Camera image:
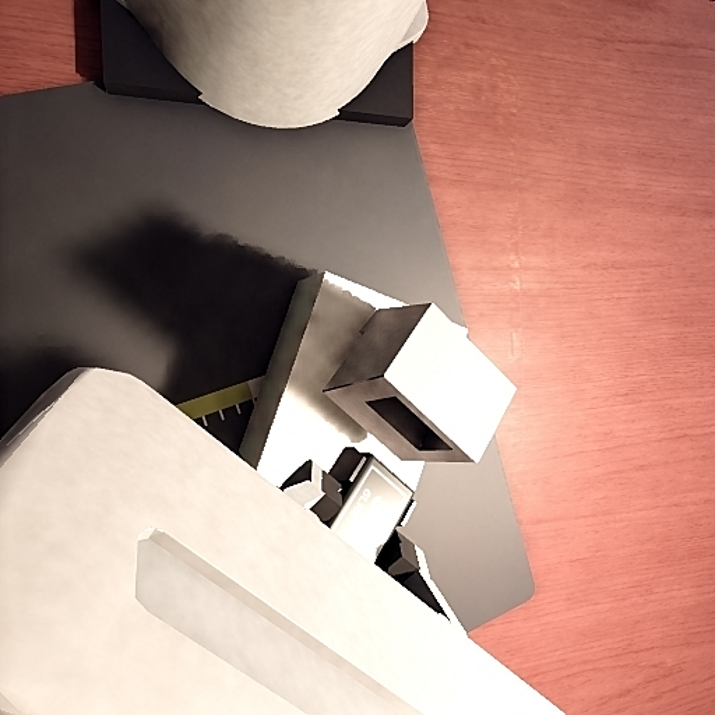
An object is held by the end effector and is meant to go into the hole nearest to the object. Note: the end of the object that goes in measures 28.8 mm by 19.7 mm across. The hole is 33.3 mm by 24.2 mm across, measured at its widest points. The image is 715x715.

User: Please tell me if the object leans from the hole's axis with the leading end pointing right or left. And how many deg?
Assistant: left, 1°
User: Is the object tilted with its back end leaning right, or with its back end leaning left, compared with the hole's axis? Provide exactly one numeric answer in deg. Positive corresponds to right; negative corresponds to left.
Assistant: 1
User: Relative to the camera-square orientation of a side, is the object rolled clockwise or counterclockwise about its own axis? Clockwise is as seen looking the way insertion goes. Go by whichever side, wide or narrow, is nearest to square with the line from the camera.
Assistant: clockwise
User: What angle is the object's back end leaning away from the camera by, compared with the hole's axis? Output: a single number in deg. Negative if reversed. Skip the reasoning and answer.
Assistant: -1
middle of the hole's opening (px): x=407, y=425
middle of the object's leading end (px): x=381, y=469
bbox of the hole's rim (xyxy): [364, 396, 454, 450]
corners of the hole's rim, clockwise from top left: x=364, y=401, x=395, y=396, x=454, y=450, x=418, y=450
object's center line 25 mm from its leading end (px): x=348, y=525
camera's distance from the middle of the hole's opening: 21.2 cm
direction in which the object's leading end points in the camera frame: [0.52, -0.73, 0.44]
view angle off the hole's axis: 68°
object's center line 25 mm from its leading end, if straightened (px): x=347, y=525
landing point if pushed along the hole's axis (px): x=408, y=426
